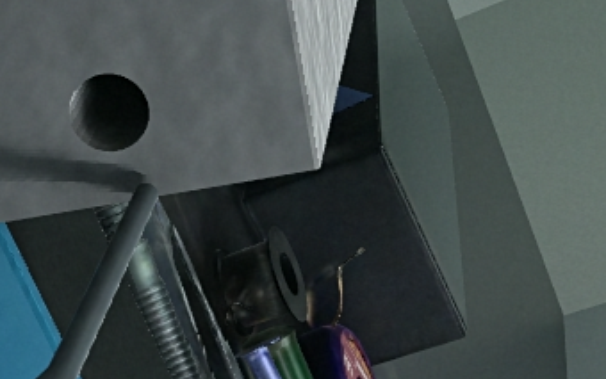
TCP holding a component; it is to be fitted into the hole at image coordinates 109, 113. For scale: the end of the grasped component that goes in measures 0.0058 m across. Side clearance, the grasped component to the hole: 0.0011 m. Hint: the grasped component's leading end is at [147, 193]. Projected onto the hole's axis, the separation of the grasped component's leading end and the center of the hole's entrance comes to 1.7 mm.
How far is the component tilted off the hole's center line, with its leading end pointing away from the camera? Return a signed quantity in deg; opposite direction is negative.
-15
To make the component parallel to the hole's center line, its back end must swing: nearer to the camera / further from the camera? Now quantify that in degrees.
nearer, 15 deg
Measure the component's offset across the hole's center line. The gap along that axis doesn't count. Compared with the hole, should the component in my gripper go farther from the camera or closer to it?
It should go closer to the camera.
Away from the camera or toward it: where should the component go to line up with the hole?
Toward it
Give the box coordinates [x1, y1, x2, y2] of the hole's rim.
[69, 73, 149, 151]
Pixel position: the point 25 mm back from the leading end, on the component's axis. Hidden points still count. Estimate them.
[70, 355]
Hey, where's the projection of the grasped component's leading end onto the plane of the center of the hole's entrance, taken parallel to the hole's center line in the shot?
[149, 186]
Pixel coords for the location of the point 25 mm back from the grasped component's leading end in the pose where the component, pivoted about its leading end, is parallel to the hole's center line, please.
[100, 305]
